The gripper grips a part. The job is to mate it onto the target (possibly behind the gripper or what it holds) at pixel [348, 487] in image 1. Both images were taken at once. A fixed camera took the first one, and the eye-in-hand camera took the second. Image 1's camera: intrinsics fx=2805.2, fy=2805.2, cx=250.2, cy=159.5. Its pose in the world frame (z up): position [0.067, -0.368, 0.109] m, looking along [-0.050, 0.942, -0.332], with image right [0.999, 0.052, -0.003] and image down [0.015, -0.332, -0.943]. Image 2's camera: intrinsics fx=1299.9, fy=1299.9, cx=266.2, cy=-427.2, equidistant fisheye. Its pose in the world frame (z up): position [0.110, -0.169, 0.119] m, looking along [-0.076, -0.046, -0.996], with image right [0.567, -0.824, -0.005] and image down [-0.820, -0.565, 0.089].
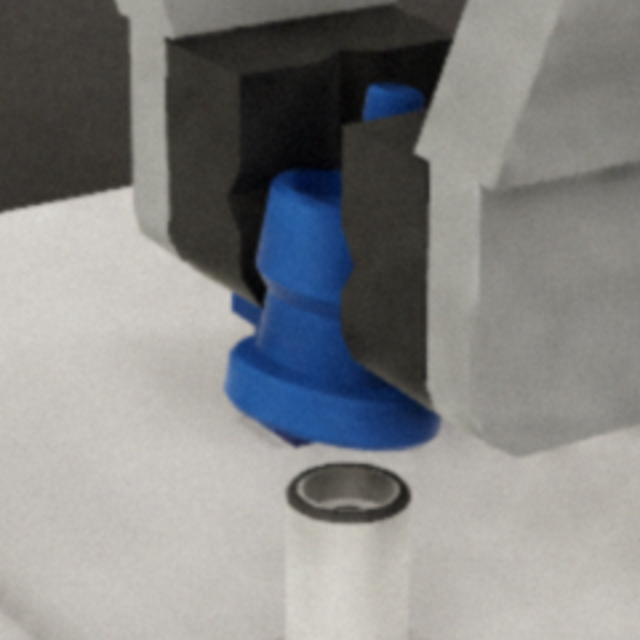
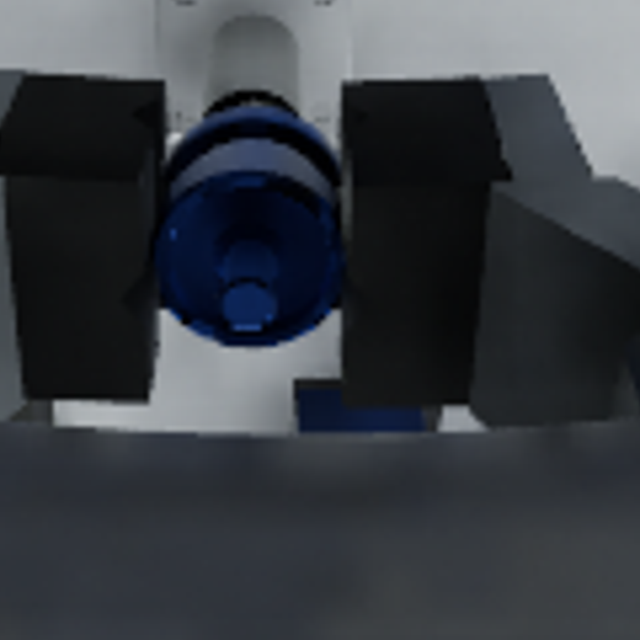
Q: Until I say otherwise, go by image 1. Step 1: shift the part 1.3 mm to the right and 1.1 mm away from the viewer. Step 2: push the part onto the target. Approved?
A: Not yet. Tilt the part's rear end 11 degrees to the left and 8 degrees toward the viewer, pivoting on its leading end. Then make that move, and slide it straight on.
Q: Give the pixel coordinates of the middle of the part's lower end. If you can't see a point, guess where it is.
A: [330, 414]
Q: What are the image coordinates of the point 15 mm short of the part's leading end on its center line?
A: [374, 197]
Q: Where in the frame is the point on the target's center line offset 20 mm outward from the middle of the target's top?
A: [351, 208]
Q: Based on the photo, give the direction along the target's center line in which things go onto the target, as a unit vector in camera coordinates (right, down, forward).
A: [0.00, 0.94, 0.33]
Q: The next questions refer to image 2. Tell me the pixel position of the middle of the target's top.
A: [251, 136]
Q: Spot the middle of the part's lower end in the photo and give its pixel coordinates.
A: [253, 191]
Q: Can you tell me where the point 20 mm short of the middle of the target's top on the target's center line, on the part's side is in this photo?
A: [247, 278]
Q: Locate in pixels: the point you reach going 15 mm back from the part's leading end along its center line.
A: [248, 262]
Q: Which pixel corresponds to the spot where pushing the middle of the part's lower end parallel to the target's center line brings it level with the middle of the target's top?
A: [254, 153]
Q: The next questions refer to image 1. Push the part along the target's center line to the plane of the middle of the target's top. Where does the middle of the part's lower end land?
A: [329, 495]
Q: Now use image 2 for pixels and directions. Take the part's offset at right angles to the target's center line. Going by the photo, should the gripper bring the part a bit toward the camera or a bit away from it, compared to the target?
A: A bit toward the camera, 1.7 mm.
